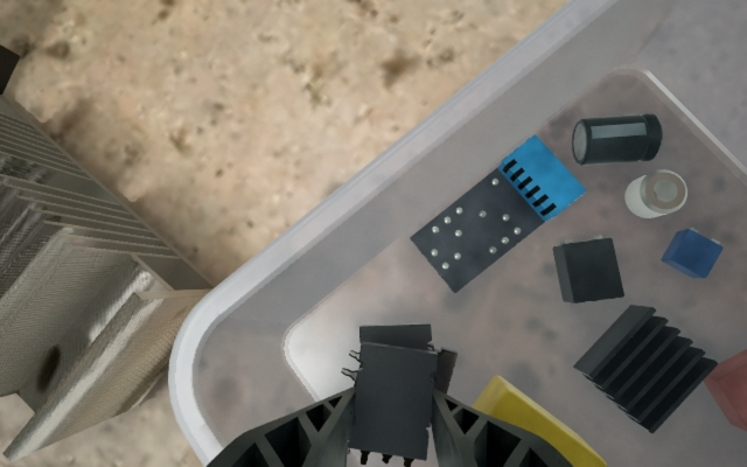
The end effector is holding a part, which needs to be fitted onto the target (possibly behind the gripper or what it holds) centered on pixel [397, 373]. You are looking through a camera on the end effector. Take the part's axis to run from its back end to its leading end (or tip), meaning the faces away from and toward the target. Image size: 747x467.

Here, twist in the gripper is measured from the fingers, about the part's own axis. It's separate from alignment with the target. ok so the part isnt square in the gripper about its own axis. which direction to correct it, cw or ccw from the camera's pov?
ccw
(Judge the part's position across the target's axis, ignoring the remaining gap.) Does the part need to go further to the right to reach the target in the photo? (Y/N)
Y
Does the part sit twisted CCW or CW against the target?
It sits twisted 10° CW.
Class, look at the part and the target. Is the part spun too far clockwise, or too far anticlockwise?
clockwise
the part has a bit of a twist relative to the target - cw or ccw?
cw
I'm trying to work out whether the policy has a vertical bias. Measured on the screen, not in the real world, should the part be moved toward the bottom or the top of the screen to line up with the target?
Top
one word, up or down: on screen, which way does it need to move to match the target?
up
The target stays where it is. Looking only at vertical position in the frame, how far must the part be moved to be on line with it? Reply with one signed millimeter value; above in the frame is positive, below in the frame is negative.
+5 mm
